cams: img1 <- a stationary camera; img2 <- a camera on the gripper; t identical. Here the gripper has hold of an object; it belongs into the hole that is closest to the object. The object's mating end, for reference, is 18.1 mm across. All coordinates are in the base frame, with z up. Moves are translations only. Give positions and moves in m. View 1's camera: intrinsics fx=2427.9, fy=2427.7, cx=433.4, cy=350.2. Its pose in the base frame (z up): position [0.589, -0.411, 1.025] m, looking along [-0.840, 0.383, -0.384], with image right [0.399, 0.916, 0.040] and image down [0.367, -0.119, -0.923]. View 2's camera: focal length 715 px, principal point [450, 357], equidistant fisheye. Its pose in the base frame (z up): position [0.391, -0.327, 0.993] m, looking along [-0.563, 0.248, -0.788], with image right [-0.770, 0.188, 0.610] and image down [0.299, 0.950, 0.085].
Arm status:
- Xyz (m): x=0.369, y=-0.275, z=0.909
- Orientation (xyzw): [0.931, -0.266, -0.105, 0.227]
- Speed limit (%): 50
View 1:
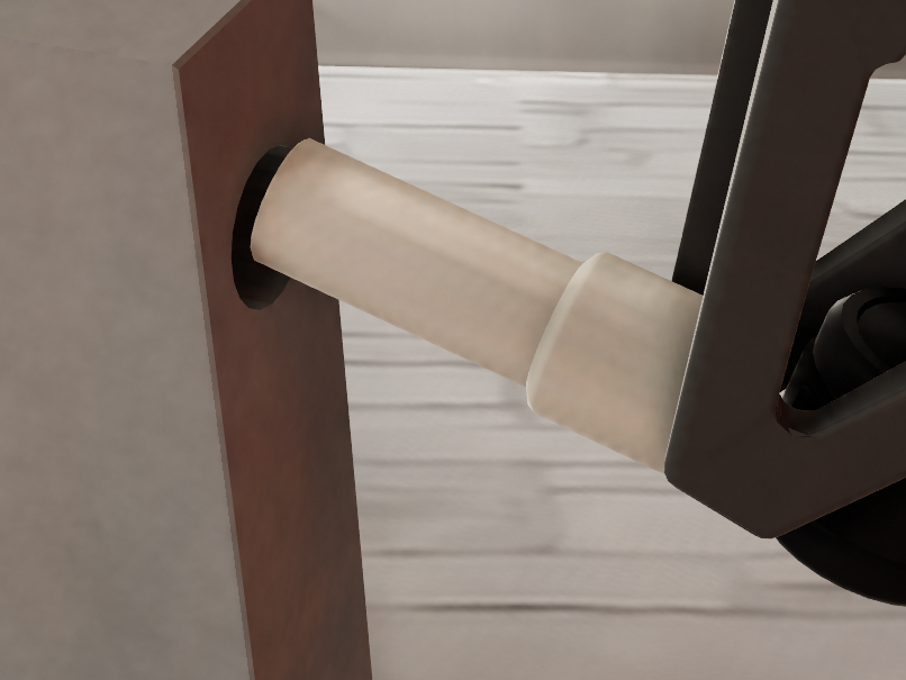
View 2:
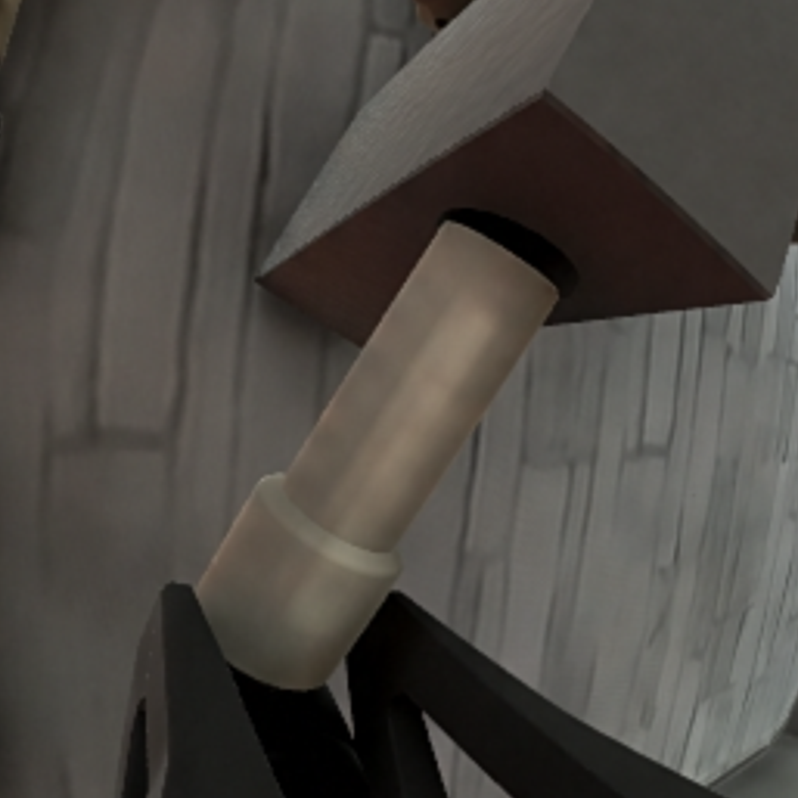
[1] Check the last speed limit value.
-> 50%

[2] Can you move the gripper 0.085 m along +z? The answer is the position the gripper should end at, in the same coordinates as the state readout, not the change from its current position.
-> x=0.369, y=-0.275, z=0.994
